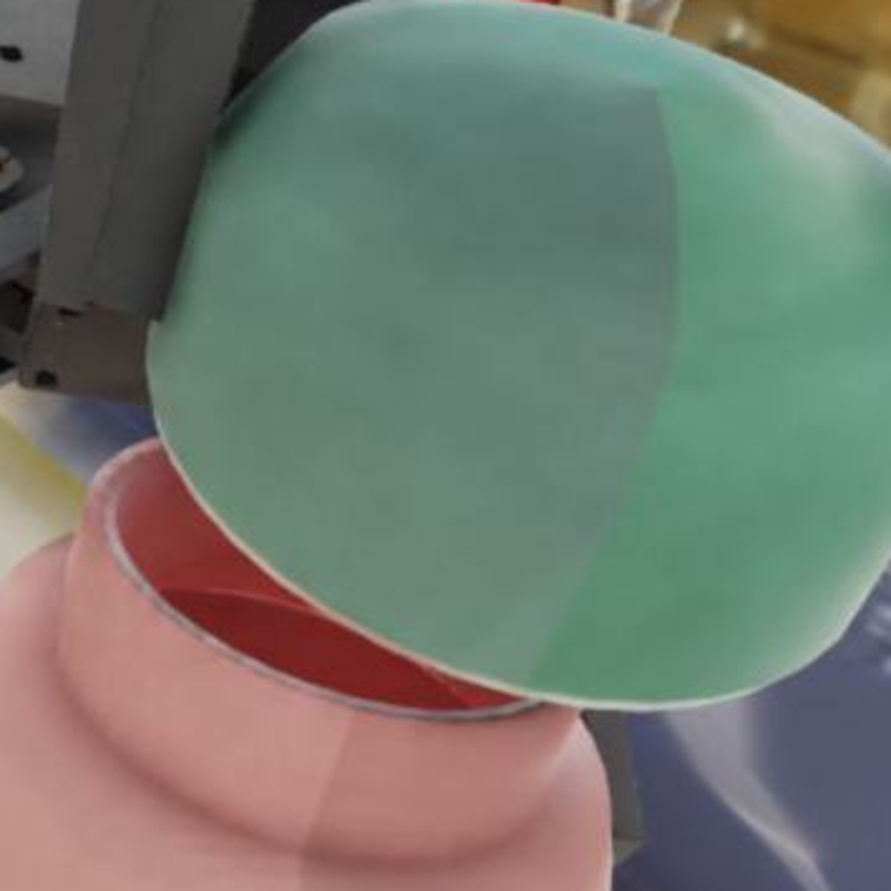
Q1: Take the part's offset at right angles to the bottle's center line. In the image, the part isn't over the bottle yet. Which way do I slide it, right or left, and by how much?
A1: Left, 10.0 mm
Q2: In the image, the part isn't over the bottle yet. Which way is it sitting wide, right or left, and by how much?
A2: Right, 10.0 mm
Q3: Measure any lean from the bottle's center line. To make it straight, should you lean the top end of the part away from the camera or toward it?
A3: away
